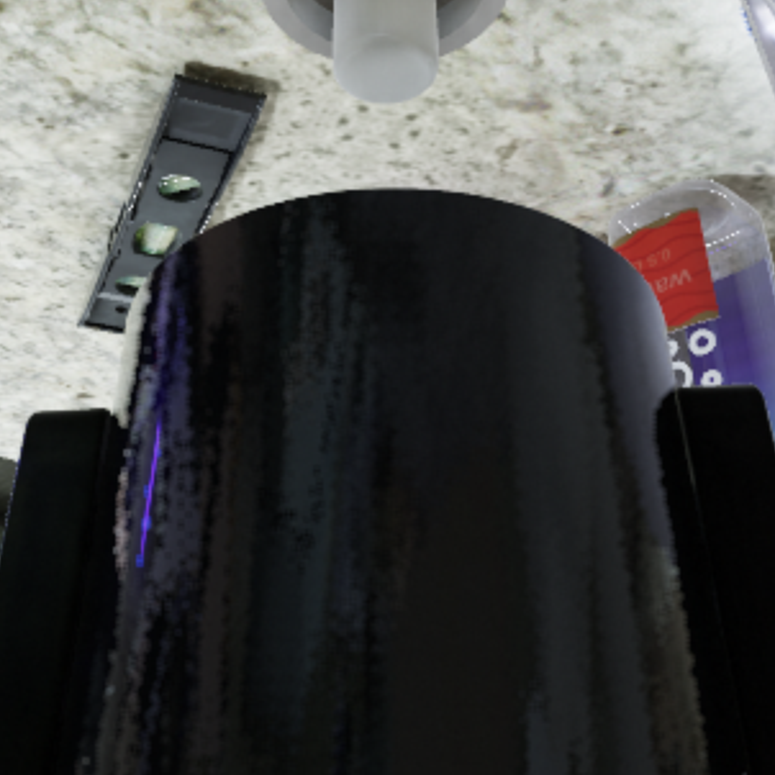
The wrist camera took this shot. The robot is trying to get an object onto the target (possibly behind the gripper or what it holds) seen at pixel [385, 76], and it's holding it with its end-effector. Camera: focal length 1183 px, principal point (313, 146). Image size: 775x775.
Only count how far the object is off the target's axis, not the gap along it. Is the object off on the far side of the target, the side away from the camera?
Yes
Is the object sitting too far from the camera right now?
Yes
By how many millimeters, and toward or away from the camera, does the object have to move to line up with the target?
3.2 mm toward the camera.
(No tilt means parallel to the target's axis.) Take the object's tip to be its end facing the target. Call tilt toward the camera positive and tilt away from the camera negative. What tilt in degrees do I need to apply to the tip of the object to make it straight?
+6°
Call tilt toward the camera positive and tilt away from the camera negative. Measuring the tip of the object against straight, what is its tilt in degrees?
-6°
